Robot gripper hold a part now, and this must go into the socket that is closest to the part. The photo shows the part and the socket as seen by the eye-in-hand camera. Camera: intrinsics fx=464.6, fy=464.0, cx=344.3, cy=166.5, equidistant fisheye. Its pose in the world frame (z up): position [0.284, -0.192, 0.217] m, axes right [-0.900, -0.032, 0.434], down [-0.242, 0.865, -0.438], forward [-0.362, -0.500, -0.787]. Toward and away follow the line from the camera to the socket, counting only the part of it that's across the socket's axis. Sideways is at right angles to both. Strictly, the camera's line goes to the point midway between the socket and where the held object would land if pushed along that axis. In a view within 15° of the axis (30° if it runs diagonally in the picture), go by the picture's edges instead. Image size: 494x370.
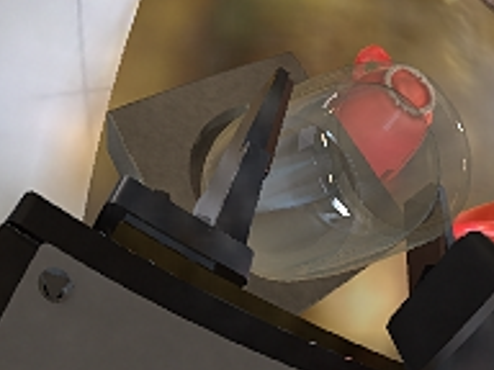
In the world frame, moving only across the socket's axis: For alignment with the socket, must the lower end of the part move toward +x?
yes

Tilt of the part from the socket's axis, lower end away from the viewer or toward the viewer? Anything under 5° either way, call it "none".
away

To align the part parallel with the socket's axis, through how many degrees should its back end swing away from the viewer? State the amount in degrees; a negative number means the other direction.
8

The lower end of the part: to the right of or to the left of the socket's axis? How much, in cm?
1.02 cm right

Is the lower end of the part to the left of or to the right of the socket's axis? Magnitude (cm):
1.02 cm right

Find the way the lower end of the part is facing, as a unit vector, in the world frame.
[0.14, -0.21, -0.97]

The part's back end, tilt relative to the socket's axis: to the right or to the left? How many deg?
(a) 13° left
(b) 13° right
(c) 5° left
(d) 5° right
b

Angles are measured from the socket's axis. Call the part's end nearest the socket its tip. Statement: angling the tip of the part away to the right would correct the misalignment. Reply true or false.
true

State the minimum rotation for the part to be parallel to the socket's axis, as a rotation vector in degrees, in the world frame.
[12, 8, 0]

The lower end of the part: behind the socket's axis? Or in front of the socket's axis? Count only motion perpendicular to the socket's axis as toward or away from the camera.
in front

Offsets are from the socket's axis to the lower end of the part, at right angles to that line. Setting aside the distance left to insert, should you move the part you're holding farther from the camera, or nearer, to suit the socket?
Farther
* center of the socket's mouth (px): (270, 173)
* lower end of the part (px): (285, 192)
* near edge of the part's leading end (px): (232, 259)
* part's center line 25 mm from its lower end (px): (314, 182)
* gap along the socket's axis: 1.26 cm
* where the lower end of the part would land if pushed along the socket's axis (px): (276, 203)
